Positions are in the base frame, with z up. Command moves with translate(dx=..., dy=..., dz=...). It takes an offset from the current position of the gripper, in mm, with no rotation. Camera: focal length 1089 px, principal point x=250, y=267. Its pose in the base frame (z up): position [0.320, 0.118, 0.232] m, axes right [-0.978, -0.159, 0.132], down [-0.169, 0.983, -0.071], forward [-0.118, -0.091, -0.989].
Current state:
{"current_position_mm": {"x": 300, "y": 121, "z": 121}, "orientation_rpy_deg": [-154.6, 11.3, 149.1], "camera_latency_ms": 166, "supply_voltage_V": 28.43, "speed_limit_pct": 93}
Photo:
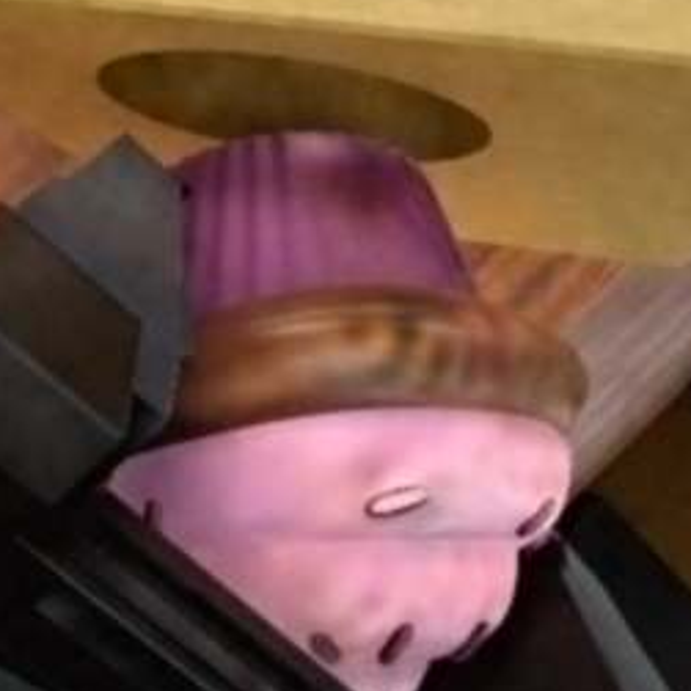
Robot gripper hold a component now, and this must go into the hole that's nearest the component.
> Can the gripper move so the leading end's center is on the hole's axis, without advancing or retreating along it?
translate(dx=1, dy=0, dz=7)
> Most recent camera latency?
166 ms
